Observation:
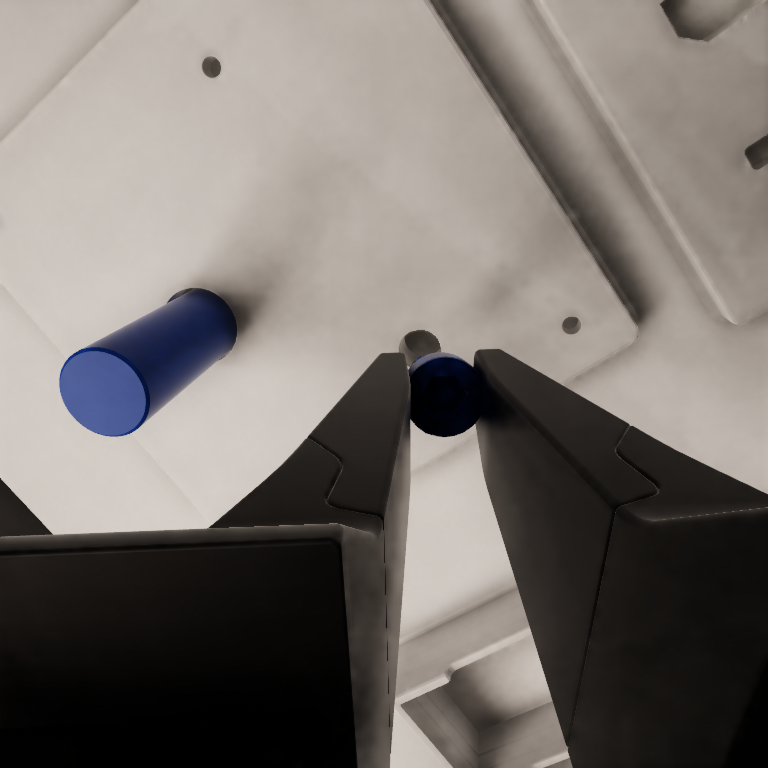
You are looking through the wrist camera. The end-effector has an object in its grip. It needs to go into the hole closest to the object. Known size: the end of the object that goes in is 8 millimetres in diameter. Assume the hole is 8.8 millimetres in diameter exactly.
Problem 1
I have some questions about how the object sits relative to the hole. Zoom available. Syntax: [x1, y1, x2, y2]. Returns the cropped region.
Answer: [330, 290, 540, 500]
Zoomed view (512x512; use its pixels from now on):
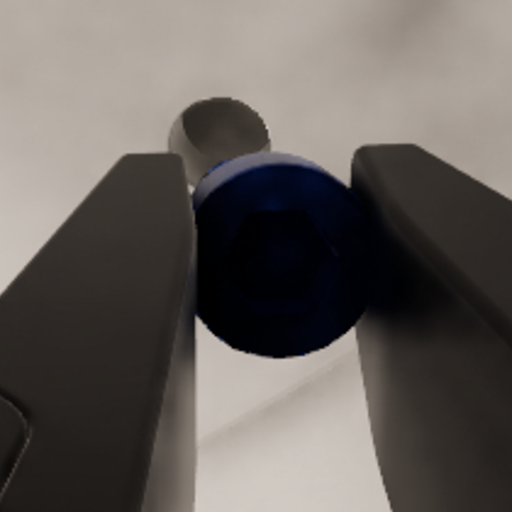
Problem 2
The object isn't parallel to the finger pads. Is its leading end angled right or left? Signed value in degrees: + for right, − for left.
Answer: 0
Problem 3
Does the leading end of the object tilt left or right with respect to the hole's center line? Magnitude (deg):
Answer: left, 6°
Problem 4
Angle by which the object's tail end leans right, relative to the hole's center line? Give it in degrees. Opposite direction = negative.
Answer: 6
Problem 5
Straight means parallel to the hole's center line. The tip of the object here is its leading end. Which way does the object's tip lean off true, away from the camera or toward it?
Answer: Away
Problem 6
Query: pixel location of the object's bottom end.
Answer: (241, 207)
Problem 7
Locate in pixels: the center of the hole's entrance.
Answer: (219, 146)
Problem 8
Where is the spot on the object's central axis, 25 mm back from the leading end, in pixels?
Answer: (275, 254)
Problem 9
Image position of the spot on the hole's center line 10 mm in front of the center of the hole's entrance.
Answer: (209, 183)
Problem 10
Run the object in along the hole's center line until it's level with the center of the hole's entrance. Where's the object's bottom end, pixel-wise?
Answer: (253, 152)
